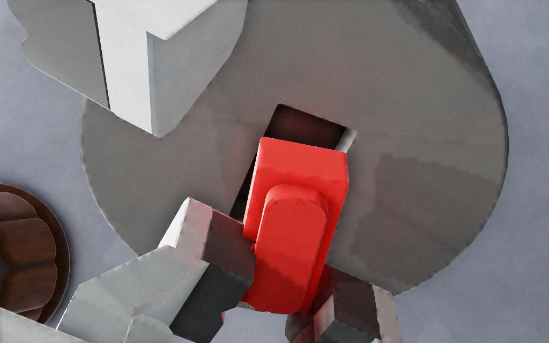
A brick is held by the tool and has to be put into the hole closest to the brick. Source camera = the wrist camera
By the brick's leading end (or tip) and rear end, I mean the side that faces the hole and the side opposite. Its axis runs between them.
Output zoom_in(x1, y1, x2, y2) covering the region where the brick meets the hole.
zoom_in(210, 30, 510, 330)
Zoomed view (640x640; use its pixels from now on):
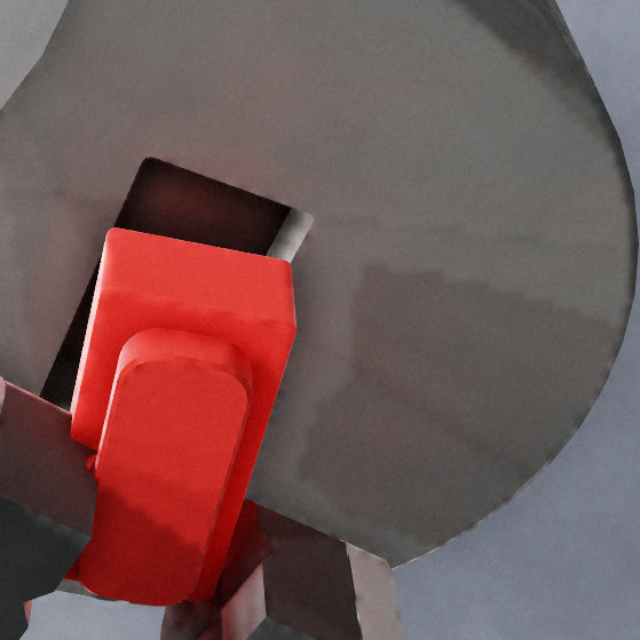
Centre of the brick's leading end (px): [164, 389]
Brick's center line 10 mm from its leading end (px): [160, 459]
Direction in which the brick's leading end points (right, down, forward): [0.05, -0.53, 0.84]
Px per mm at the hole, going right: 10.2
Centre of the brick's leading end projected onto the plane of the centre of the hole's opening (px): [169, 320]
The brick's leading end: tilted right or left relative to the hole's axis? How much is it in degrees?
1.0° left
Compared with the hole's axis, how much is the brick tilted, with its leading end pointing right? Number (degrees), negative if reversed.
-1.0
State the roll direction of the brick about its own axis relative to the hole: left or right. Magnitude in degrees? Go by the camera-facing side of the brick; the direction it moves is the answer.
9.8° left
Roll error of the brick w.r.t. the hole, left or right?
Left
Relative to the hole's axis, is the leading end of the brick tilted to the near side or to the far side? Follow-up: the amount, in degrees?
4.6° to the far side
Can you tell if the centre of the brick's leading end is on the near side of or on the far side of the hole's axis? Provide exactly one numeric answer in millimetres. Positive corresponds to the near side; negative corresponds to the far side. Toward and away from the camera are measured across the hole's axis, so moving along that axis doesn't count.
-0.6
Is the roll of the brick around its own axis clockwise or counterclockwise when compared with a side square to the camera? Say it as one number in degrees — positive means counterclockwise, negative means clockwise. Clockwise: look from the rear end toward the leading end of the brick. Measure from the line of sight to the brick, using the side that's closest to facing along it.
-9.2
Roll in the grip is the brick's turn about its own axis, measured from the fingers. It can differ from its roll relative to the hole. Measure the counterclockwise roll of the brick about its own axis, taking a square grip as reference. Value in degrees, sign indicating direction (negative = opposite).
+18.2
